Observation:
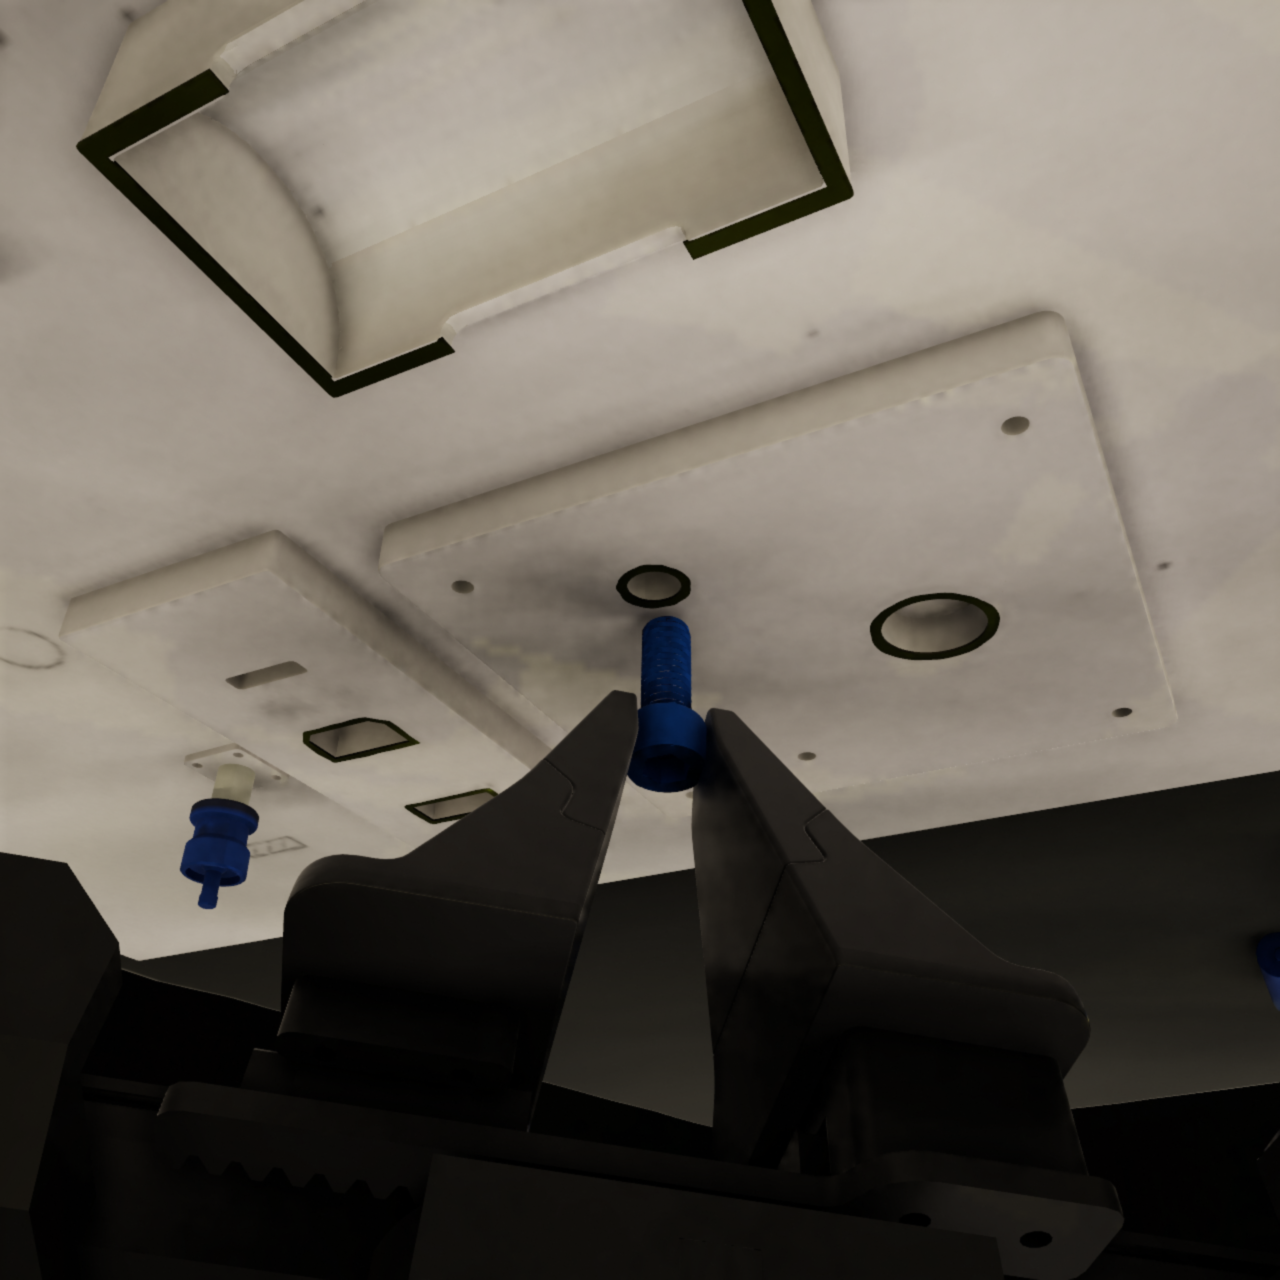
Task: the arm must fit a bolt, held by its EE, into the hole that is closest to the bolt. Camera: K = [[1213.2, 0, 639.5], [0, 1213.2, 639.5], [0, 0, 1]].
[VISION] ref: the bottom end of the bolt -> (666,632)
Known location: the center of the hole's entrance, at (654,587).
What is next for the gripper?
Swing the bolt's rear end 11° away from the camera, pivoting on its leading end. Shift the bolt 2.2 mm left and 8.4 mm towards the camera. Then guide it straight in.
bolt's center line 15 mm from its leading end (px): (666,700)
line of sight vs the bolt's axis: 47°
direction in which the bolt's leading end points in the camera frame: [0.02, -0.73, 0.68]
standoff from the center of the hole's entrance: 3.5 mm
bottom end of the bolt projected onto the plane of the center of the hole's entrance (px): (666,615)
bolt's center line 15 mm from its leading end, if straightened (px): (665,710)
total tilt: 11°
